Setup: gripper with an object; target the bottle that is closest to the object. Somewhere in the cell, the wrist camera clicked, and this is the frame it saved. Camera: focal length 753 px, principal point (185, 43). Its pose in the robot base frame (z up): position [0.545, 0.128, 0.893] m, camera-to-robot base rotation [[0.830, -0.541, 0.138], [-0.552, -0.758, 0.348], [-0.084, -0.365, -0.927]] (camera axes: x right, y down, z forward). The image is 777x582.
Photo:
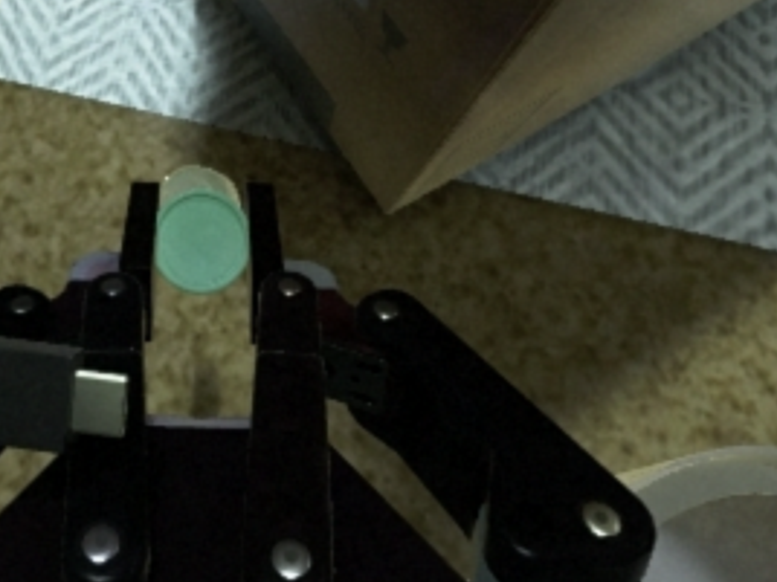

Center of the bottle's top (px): (186, 205)
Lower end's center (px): (200, 247)
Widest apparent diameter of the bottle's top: 65 px
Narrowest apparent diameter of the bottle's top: 63 px
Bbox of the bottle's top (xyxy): [154, 174, 218, 238]
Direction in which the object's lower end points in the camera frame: [0.01, 0.35, 0.94]
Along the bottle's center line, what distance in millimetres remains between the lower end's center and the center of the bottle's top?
Unclear from nearly end-on: roughly 9 to 33 mm. A side view would help.
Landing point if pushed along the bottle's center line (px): (204, 254)
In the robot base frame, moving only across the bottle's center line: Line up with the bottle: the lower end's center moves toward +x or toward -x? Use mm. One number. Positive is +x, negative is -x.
3
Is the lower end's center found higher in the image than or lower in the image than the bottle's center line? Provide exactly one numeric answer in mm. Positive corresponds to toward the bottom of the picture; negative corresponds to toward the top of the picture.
14
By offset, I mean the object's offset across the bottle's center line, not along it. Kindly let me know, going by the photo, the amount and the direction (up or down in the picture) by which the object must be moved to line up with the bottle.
Up, 14 mm
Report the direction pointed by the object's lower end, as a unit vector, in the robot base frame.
[-0.05, 0.06, -1.00]
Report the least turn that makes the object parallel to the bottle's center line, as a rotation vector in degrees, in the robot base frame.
[-3, -3, 0]
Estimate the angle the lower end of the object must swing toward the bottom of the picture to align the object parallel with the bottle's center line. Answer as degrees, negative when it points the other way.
1
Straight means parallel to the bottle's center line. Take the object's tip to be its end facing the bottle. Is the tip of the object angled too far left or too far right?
Too far left
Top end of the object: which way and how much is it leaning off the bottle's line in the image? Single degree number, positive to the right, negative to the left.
4°
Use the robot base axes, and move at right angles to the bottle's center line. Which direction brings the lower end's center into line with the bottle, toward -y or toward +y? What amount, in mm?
+y, 15 mm
